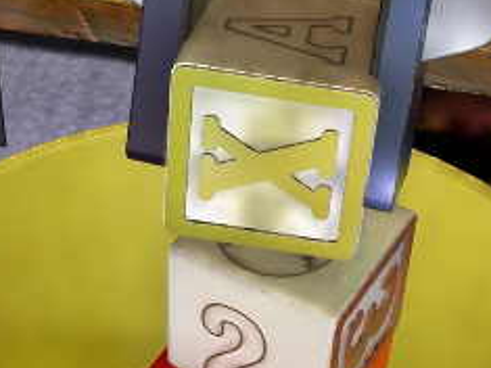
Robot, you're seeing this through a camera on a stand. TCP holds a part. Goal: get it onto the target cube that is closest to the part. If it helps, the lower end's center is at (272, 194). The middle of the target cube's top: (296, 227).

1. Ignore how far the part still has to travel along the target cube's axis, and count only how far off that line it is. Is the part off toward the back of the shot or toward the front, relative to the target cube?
Toward the back

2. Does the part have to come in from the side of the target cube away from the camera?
Yes

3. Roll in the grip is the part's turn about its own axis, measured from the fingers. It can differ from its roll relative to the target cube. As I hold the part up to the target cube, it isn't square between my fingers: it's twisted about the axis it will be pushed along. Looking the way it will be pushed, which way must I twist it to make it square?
Clockwise

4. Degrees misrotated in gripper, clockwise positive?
-6°

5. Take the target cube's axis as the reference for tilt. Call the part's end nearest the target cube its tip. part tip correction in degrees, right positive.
2

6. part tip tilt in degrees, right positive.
-2

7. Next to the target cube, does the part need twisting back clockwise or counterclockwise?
clockwise

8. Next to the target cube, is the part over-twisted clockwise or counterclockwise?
counterclockwise

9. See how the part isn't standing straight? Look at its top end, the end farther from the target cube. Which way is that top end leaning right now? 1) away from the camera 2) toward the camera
1

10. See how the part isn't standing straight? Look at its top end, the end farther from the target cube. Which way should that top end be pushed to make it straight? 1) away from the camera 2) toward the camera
2

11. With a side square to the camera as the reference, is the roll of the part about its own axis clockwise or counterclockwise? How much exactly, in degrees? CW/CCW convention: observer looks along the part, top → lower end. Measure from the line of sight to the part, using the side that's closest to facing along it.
4 deg clockwise
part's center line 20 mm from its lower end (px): (284, 86)
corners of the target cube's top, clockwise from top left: (262, 140), (420, 209), (336, 326), (165, 247)
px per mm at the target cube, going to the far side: 4.4
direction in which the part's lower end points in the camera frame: [-0.14, 0.84, 0.52]
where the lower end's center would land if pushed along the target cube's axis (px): (270, 219)
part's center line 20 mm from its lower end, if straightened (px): (279, 99)
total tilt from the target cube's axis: 10 deg
